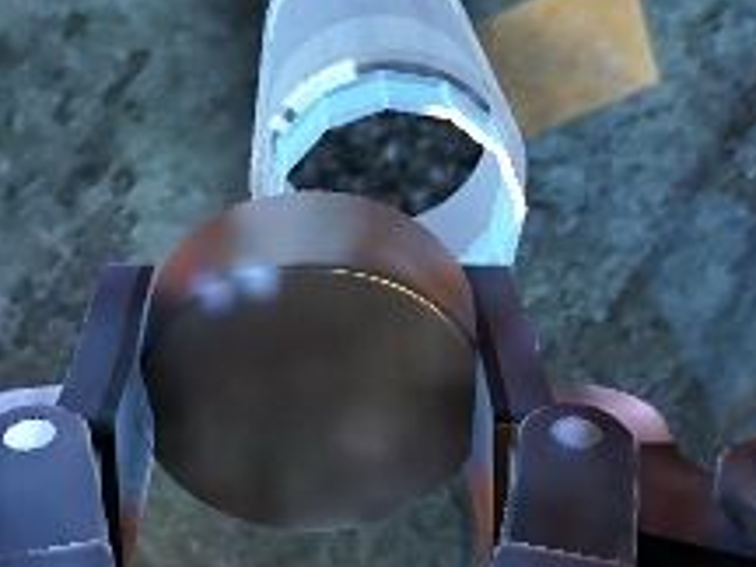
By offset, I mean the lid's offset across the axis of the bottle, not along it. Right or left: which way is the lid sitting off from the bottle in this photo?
left
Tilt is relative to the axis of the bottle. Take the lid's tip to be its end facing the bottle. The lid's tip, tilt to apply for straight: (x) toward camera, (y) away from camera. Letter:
y
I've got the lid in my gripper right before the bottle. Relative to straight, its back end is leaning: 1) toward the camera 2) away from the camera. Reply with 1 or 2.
2
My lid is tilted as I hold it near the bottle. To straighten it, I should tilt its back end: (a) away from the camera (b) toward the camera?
b
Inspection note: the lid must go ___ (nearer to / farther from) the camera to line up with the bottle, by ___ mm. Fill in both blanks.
Nearer to, 6 mm
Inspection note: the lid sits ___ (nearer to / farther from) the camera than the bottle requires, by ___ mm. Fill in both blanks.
Farther from, 6 mm
